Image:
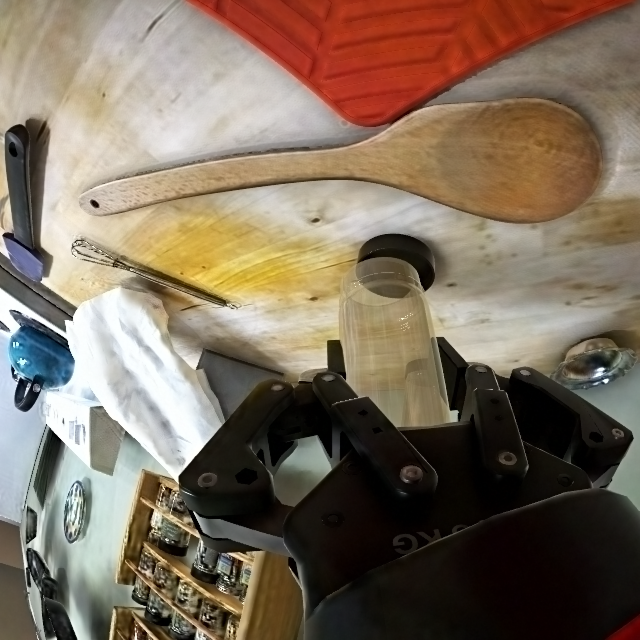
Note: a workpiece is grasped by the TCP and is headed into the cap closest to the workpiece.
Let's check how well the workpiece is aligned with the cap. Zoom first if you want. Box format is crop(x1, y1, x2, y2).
crop(220, 150, 530, 460)
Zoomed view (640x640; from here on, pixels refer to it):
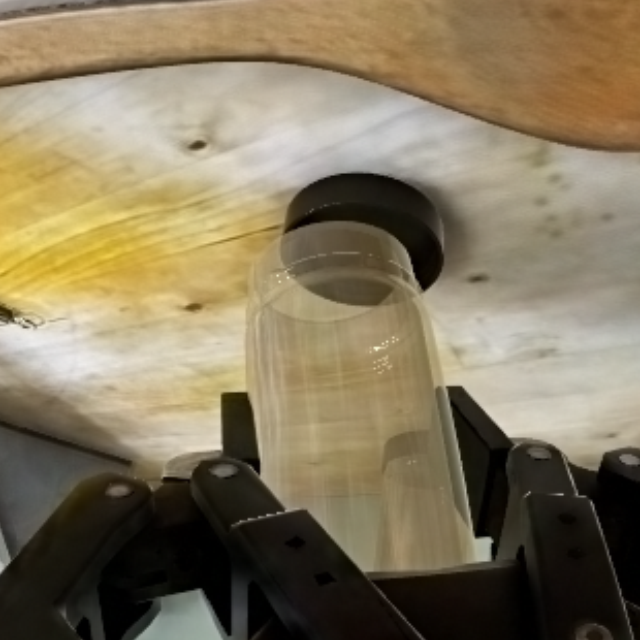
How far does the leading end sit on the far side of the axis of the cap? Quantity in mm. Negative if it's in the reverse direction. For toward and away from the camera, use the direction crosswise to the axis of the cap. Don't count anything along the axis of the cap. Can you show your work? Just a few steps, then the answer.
Leading end at [330, 278], cap at [361, 259]
Gap along the axis ≈ 16.9 mm
Pushed straight in, it lands at [335, 231]
Its miss has a component of 24.8 px to the near side
Scale that way ≈ 2.19 px/mm
Offset = 24.8 / 2.19 = 11.3 mm
=> -11.3
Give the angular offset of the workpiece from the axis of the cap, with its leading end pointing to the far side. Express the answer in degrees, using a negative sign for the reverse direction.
3
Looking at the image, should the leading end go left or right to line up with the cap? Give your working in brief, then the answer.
Leading end at [330, 278], cap at [361, 259]
Gap along the axis ≈ 16.9 mm
Pushed straight in, it lands at [335, 231]
Its miss has a component of 28.6 px left
Scale that way ≈ 3.42 px/mm
Offset = 28.6 / 3.42 = 8.4 mm
=> right
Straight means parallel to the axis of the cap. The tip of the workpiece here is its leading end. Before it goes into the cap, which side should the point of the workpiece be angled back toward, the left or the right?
It should be angled back toward the right.
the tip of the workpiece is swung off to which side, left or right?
left
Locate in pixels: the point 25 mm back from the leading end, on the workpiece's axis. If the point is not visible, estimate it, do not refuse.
[341, 355]
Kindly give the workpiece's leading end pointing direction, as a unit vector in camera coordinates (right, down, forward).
[-0.01, -0.83, 0.56]
